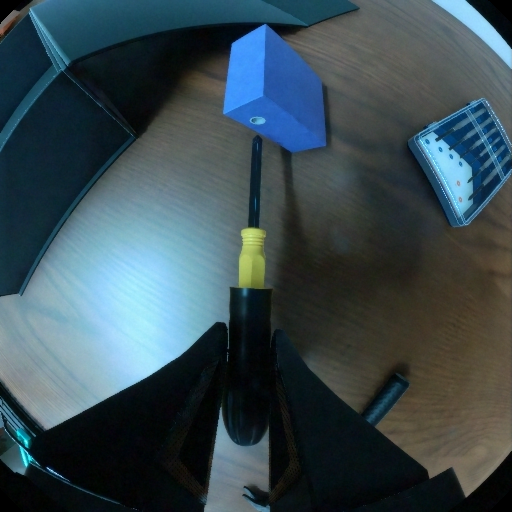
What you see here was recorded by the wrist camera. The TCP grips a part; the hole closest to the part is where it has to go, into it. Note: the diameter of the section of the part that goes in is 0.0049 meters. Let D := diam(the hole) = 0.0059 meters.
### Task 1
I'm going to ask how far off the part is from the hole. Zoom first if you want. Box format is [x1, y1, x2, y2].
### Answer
[190, 100, 310, 220]
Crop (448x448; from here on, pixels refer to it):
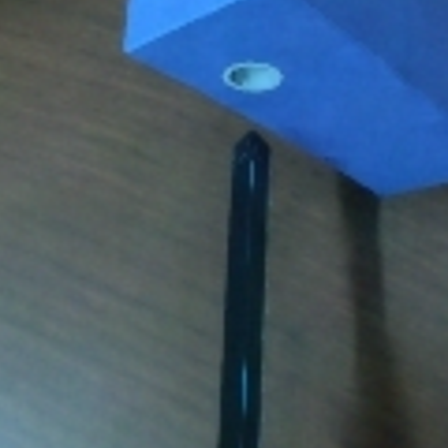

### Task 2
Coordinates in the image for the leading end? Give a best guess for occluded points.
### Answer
(252, 132)

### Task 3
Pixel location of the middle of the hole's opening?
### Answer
(252, 77)

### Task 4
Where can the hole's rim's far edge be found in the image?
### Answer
(252, 88)

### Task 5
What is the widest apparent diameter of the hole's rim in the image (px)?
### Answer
48 px

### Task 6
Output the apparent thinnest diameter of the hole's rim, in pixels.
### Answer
23 px

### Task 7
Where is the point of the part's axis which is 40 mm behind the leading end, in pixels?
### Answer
(240, 425)

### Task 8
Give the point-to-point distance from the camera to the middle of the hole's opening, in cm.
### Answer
11.6 cm

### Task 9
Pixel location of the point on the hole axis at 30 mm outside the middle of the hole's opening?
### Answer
(243, 300)

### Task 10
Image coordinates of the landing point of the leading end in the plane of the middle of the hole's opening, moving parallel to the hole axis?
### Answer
(254, 100)

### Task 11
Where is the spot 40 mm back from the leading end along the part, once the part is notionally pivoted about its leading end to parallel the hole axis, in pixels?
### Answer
(240, 434)

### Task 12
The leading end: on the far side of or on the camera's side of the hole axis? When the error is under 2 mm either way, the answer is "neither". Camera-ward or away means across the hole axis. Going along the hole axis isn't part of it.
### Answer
Far side

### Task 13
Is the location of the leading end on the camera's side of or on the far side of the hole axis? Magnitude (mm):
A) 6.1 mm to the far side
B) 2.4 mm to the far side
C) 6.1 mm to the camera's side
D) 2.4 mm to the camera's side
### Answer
A

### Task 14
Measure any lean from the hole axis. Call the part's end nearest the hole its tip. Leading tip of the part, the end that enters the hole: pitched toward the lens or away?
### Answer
Away

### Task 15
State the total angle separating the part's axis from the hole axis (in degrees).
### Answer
7.7°
